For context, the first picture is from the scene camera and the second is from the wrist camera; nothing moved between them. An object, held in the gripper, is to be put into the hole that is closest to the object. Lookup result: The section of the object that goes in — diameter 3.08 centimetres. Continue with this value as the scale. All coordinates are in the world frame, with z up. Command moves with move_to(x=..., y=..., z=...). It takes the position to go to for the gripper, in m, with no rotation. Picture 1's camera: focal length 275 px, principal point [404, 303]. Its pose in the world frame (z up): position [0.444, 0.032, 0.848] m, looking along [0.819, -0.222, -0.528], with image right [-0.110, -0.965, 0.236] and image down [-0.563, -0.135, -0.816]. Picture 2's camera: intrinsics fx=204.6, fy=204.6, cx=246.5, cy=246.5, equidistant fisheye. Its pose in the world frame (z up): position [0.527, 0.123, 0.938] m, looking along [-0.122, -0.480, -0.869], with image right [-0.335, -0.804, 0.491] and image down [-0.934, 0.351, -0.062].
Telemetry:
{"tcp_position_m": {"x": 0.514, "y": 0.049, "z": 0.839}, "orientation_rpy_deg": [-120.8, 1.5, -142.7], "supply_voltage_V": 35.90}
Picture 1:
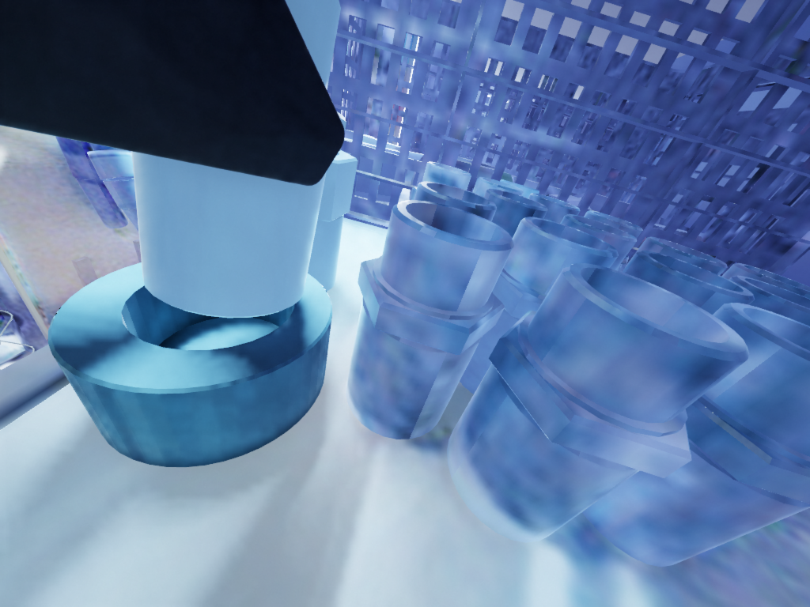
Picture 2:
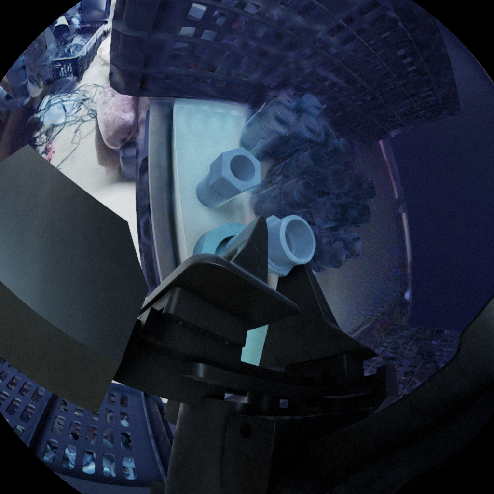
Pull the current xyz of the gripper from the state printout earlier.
{"x": 0.514, "y": 0.049, "z": 0.839}
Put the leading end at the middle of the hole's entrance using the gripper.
move_to(x=0.514, y=0.053, z=0.834)
